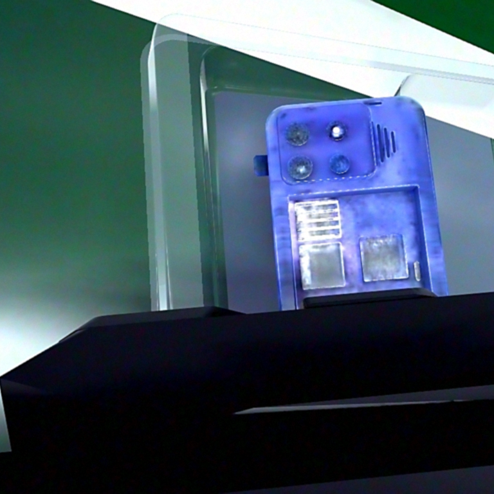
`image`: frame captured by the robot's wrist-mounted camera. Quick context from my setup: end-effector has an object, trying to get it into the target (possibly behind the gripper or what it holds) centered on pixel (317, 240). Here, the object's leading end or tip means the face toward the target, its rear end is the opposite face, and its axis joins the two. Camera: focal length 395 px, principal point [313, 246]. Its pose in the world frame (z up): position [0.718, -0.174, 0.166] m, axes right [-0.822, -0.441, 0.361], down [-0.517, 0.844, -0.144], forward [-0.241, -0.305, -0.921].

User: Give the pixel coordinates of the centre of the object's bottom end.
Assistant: [351, 291]
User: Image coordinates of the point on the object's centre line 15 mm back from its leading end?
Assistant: [355, 290]
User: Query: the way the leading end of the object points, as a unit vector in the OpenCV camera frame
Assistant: [0.00, 0.13, 0.99]
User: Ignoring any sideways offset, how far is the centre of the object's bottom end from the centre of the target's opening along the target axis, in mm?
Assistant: 18.7 mm
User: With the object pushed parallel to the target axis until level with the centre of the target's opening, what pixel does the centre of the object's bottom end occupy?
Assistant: [329, 293]
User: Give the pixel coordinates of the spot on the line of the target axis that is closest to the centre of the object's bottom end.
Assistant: [336, 231]
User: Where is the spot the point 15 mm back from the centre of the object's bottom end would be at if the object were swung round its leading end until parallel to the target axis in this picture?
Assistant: [372, 289]
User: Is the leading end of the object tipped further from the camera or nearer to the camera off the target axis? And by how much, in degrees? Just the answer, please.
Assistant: further, 20.8°
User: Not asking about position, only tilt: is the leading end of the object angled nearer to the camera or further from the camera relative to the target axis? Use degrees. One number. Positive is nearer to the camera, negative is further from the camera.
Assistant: -20.8
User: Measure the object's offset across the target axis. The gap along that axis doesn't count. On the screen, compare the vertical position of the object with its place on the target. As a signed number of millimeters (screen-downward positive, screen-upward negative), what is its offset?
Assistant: +21.6 mm
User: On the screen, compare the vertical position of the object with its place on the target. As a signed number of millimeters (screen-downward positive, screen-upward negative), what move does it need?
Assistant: -21.6 mm
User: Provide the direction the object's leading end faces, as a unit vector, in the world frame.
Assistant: [-0.30, -0.20, -0.93]
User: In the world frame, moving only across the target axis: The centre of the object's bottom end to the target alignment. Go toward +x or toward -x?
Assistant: +x
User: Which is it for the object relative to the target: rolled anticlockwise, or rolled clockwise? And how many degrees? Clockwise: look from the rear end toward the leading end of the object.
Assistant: clockwise, 0.7°
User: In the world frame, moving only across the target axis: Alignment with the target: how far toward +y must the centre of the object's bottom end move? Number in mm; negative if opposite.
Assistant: -15.9
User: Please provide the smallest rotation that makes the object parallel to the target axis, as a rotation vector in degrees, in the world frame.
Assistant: [11, -18, 0]
